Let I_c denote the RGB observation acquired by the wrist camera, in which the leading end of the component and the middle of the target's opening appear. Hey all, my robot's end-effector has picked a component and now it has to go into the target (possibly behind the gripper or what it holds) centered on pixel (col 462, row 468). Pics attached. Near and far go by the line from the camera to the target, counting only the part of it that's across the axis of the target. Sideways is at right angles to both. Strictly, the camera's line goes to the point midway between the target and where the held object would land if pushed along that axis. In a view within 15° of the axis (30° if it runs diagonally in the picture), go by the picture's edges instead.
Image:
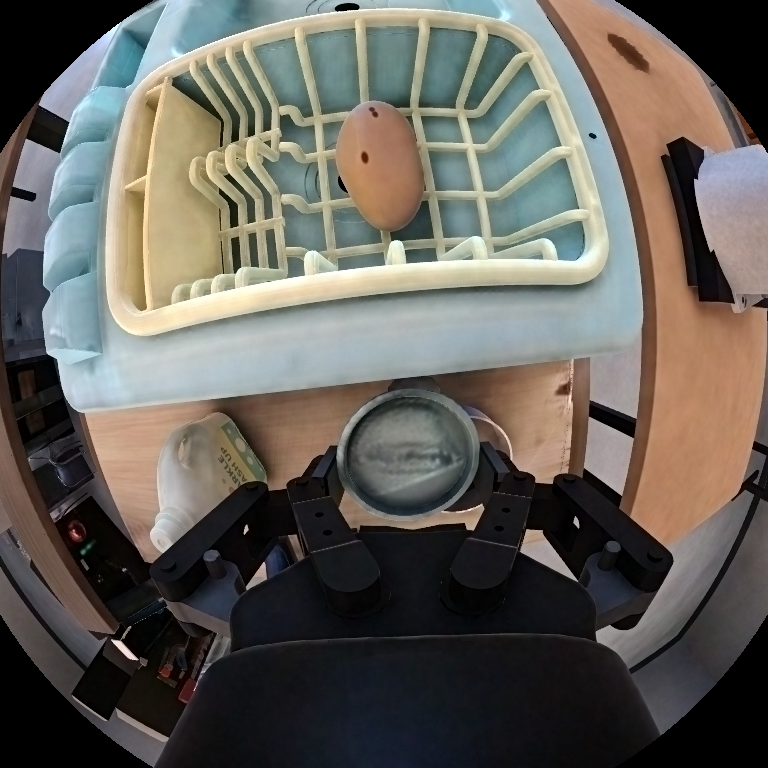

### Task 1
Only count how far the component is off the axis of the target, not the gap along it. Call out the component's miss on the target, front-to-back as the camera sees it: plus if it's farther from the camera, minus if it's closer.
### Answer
-31.7 mm
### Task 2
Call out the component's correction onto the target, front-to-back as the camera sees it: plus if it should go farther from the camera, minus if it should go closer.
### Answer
+31.7 mm
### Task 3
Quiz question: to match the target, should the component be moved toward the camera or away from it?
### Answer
Away from it
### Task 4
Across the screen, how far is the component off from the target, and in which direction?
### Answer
21.9 mm to the left
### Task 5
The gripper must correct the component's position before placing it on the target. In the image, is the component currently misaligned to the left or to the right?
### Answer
To the left
